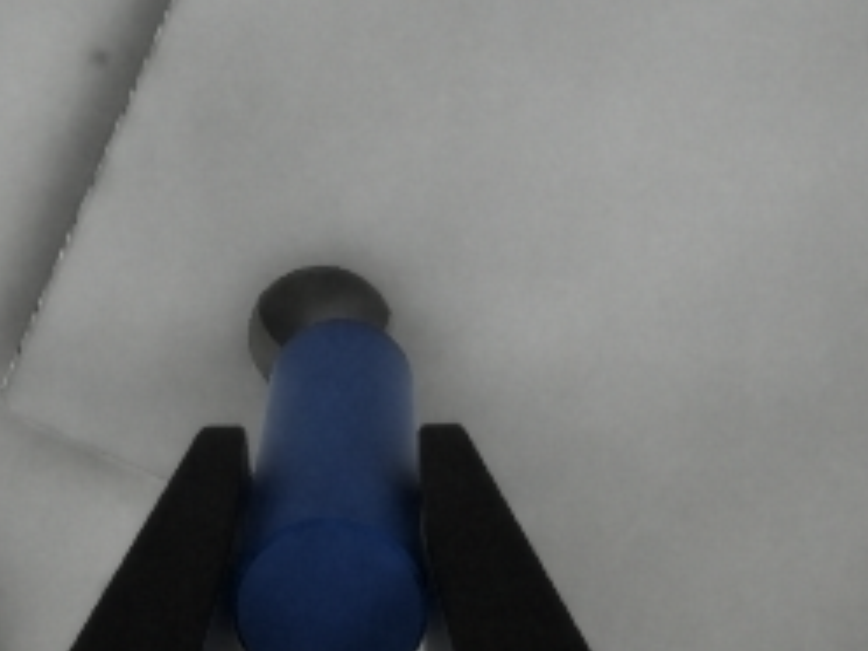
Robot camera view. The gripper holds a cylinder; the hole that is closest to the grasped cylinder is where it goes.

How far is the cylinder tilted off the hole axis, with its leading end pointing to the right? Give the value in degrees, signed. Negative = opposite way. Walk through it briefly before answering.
Leading end at (341, 384)
50 mm back along its center line: (331, 607)
If it were straight, that would be at (332, 614)
The difference has a component of 2.0 px to the left
At about 12.31 px/mm, that's 2.0 / 12.31 = 0.2 mm
Its back end leans asin(0.2 / 50) = 0° that way
Answer: 0

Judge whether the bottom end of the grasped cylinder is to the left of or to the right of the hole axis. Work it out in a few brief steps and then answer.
Leading end at (341, 384), hole at (321, 336)
Gap along the axis ≈ 5.6 mm
Pushed straight in, it lands at (342, 366)
Its miss has a component of 22.8 px to the right
Scale that way ≈ 8.66 px/mm
Offset = 22.8 / 8.66 = 2.6 mm
Answer: Right

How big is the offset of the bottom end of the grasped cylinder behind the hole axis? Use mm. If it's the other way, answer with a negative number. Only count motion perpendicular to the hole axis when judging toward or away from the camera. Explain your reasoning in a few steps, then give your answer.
Leading end at (341, 384), hole at (321, 336)
Gap along the axis ≈ 5.6 mm
Pushed straight in, it lands at (342, 366)
Its miss has a component of 29.0 px away from the viewer
Scale that way ≈ 8.2 px/mm
Offset = 29.0 / 8.2 = 3.5 mm
Answer: +3.5

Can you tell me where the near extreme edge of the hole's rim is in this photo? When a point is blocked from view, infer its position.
(325, 266)

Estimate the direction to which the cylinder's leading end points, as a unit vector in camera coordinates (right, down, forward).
[0.05, -0.19, 0.98]

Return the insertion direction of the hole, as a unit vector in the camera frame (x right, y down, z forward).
[0.05, -0.20, 0.98]

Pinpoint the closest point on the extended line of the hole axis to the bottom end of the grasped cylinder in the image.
(320, 353)
